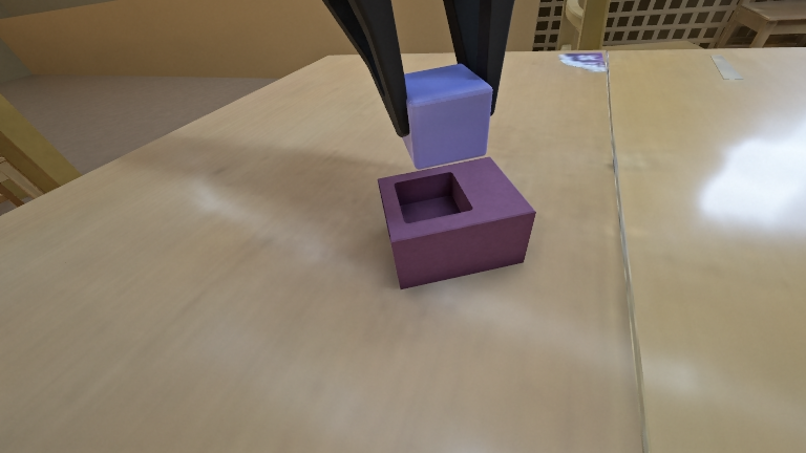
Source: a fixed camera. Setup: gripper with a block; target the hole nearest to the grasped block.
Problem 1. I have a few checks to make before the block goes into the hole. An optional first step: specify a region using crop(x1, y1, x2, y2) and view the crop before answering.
crop(330, 70, 550, 290)
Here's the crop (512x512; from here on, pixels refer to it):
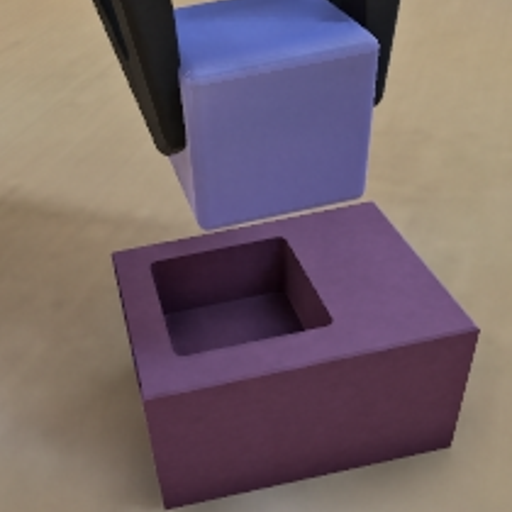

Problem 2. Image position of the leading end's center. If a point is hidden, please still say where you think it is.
[258, 176]

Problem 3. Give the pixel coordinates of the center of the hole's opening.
[234, 291]

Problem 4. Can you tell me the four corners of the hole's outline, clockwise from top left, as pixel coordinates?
[148, 262], [283, 235], [336, 324], [175, 358]

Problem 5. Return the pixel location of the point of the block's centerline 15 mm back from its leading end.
[256, 94]

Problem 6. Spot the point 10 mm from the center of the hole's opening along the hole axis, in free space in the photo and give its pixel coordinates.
[232, 251]

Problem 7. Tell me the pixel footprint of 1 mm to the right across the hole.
4.8

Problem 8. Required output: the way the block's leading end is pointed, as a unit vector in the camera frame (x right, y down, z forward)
[0.11, 0.71, 0.69]

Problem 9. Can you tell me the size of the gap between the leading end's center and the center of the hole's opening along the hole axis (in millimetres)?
27.2 mm

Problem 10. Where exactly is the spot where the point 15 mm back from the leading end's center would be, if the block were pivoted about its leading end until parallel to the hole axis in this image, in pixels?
[255, 93]

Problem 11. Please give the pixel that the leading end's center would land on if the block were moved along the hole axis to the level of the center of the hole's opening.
[261, 296]

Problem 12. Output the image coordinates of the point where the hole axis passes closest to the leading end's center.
[226, 172]

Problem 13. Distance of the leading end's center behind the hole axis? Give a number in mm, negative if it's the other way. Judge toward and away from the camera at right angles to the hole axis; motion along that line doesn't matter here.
-2.5

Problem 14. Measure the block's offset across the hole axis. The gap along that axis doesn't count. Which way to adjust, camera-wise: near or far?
Far.

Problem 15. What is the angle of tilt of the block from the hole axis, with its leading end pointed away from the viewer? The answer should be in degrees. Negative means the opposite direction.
+1

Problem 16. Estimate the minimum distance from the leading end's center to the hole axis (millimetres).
6.1 mm
